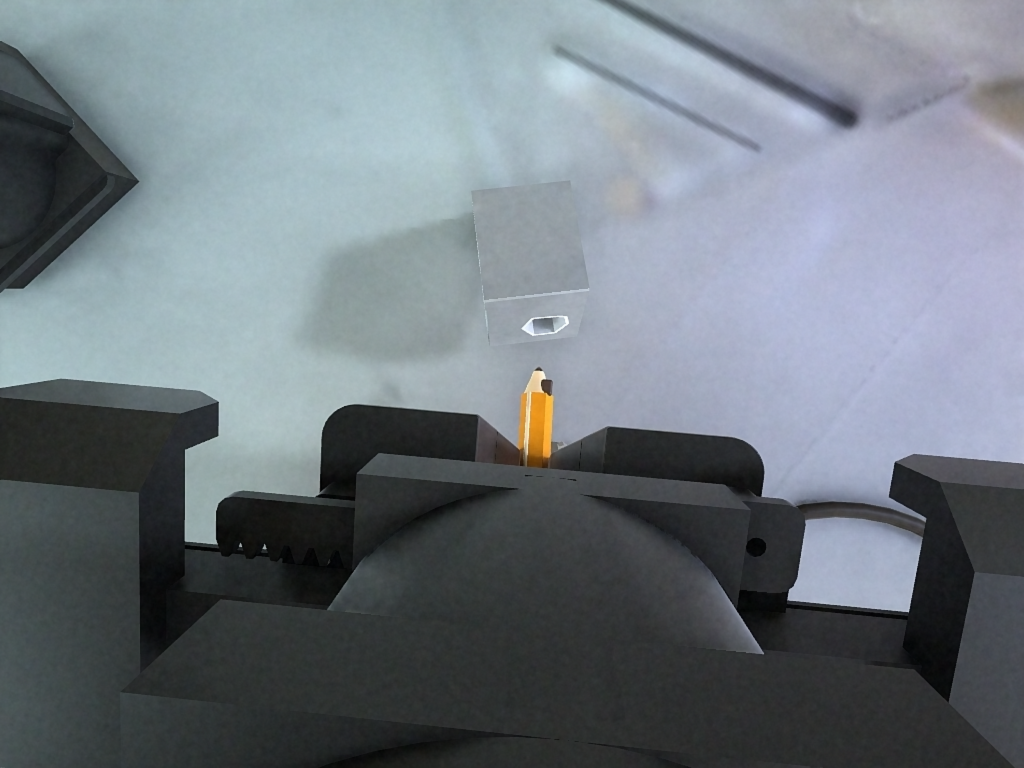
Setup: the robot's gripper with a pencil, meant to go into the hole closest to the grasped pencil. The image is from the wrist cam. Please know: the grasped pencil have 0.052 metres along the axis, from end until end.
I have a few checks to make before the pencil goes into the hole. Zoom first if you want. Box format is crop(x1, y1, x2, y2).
crop(400, 270, 610, 480)
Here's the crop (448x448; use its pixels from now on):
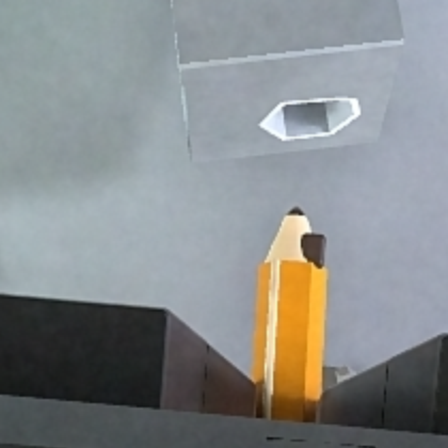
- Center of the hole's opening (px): (310, 118)
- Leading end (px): (297, 201)
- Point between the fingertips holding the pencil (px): (291, 424)
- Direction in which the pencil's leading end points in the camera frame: [0.07, -0.97, 0.22]
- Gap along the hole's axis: 0.011 m
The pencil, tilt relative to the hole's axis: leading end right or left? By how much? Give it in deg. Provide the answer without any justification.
11° right
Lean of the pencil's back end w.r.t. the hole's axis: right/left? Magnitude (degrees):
11° left
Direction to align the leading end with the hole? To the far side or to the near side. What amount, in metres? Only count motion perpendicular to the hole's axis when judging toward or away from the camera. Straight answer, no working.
0.004 m to the near side
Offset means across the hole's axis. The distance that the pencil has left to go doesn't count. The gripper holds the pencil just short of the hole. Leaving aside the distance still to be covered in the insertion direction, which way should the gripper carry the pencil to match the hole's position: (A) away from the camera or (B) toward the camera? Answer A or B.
B
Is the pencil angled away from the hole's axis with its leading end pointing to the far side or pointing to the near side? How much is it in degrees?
4° to the near side
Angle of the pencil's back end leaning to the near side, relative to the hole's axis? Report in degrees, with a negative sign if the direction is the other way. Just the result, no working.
-4
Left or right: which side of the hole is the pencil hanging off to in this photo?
left
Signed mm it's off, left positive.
4 mm
